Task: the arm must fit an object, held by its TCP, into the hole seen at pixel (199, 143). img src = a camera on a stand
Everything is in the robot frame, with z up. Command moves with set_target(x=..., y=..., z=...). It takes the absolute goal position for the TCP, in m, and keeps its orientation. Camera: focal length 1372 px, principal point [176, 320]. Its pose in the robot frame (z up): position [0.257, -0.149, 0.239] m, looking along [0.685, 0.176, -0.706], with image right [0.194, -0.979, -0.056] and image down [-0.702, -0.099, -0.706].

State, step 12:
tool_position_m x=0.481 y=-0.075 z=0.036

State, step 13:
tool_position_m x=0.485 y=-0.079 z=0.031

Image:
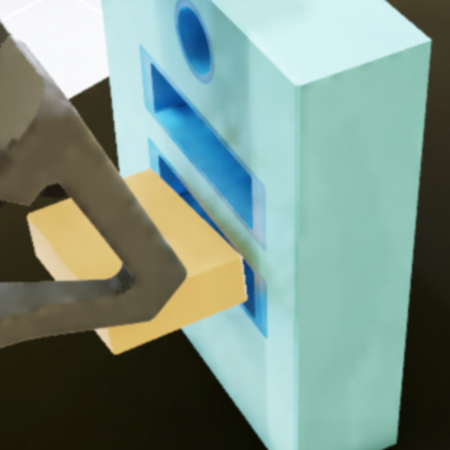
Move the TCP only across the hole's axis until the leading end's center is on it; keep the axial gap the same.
set_target(x=0.489, y=-0.076, z=0.053)

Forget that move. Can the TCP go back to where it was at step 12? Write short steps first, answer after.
Now at x=0.485 y=-0.079 z=0.031
Move by x=-0.004 y=0.004 z=0.005
x: 0.485 - 0.004 = 0.481
y: -0.079 + 0.004 = -0.075
z: 0.031 + 0.005 = 0.036
Answer: set_target(x=0.481, y=-0.075, z=0.036)
